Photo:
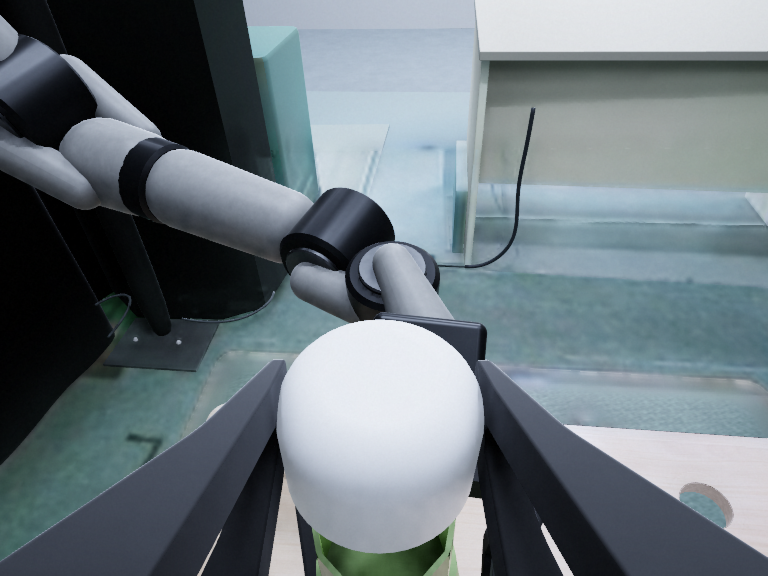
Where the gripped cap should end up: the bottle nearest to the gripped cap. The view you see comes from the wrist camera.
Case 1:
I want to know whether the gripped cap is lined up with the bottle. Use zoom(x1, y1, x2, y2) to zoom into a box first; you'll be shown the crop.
zoom(240, 266, 550, 576)
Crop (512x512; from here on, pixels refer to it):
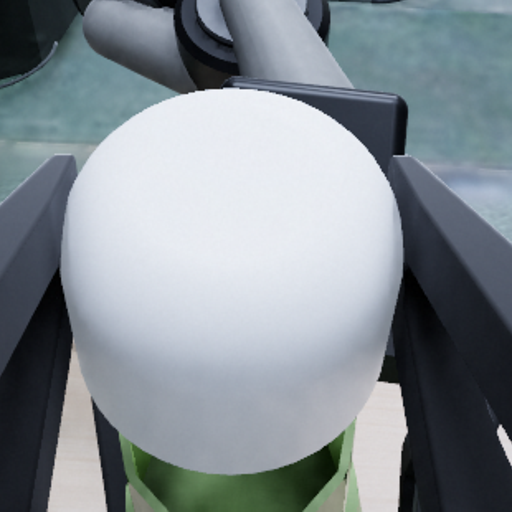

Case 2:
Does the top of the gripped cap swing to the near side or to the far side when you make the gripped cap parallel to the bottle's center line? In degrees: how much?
Far side, 1°

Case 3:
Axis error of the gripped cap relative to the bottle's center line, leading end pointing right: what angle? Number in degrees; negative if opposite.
-3

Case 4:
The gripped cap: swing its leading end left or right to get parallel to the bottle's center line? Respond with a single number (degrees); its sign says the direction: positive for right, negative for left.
3

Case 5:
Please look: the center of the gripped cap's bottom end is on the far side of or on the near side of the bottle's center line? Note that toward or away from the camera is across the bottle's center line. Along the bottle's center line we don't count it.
Far side
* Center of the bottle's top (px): (236, 415)
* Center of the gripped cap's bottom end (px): (230, 317)
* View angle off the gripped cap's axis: 31°
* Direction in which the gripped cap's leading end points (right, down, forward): [-0.02, 0.75, 0.66]
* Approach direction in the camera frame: [0.03, 0.76, 0.65]
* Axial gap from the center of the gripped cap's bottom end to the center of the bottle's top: 24.2 mm
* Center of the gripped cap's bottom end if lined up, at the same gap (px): (230, 331)
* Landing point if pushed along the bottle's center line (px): (236, 401)
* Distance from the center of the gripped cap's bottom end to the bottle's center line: 2.3 mm
